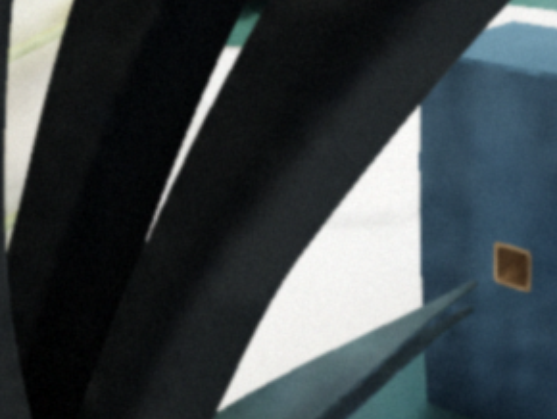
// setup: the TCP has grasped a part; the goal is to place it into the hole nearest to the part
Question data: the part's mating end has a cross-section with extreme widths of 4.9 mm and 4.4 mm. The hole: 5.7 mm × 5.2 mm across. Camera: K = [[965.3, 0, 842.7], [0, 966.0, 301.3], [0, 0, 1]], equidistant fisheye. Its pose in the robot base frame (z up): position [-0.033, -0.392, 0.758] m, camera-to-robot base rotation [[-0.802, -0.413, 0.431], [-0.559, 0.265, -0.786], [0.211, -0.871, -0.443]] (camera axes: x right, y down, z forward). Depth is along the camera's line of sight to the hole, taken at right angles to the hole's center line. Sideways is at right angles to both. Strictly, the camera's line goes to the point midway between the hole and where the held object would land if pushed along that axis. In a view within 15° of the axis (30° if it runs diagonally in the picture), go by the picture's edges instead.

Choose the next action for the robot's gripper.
Tilt the part's rear end 3.9 degrees toward the bottom of the picture and 3.8 degrees further from the camera, pivoting on its leading end. Twist it 7.3 degrees anticlockwise, as seen from its rear end. Then push it straight in.

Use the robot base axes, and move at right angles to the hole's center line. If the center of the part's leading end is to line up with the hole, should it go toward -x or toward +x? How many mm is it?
0 mm

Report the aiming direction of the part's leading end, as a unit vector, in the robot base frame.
[0.38, -0.92, -0.09]

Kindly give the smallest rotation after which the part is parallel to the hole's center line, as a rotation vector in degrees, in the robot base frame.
[-5, -2, 0]

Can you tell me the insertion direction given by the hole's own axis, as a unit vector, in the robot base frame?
[0.39, -0.92, 0.00]

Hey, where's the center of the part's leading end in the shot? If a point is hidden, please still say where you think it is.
(473, 296)

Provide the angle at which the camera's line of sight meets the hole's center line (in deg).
38.1

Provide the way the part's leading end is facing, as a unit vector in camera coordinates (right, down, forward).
[0.19, -0.32, 0.93]

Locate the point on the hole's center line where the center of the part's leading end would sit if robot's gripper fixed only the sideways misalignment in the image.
(475, 296)

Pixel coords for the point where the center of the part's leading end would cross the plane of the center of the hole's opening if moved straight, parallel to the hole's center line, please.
(509, 267)

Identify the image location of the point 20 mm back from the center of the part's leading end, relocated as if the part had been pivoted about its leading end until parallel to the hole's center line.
(392, 361)

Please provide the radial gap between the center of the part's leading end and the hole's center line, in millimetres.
0

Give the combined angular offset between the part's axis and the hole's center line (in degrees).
5.4
